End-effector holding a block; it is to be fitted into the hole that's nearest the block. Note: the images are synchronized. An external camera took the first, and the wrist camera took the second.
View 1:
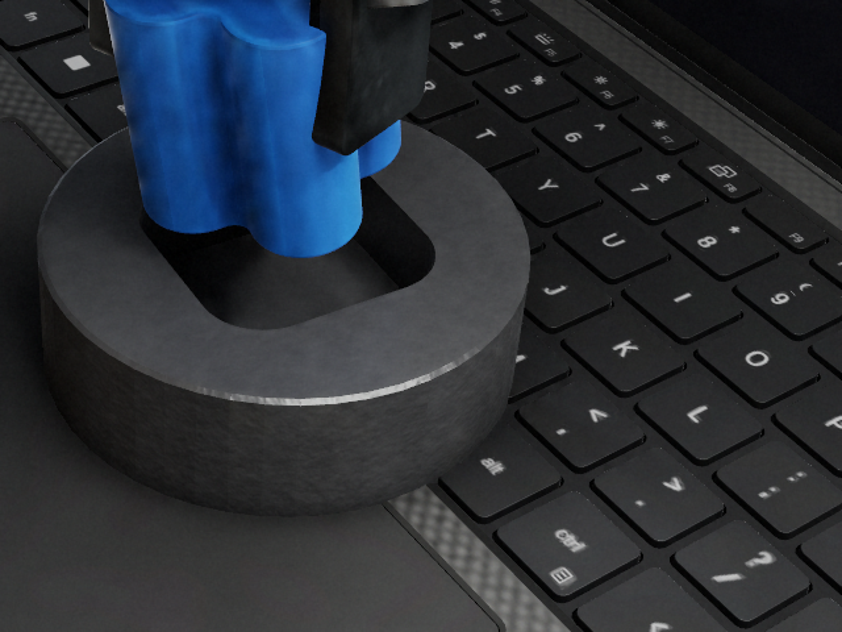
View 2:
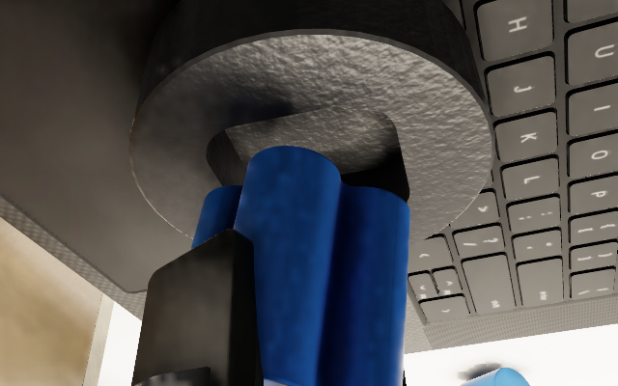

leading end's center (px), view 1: (273, 169)
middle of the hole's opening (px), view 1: (286, 233)
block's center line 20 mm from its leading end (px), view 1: (262, 71)
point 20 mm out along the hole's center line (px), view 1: (291, 132)
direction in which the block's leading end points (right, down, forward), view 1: [0.03, 0.68, 0.73]
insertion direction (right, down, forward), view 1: [-0.08, 0.76, 0.65]
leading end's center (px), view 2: (304, 209)
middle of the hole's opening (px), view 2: (312, 177)
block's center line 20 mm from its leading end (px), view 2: (291, 298)
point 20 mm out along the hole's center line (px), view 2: (314, 254)
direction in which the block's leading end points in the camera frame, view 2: [0.12, -0.83, 0.54]
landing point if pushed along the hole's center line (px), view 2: (304, 168)
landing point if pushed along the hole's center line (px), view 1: (271, 223)
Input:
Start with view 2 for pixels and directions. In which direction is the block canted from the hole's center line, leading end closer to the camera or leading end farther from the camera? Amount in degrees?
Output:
4° closer
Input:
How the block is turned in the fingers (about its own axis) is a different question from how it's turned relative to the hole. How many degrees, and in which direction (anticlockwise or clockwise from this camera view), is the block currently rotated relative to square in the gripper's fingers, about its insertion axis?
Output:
14°, anticlockwise
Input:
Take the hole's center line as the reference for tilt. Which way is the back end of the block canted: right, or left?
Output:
It's canted left.
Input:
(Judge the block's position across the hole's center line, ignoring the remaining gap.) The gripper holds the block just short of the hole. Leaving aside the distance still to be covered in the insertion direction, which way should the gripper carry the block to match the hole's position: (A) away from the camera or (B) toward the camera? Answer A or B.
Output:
A
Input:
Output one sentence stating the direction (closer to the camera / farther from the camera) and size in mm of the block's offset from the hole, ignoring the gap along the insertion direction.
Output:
The block is 3.1 mm closer to the camera.
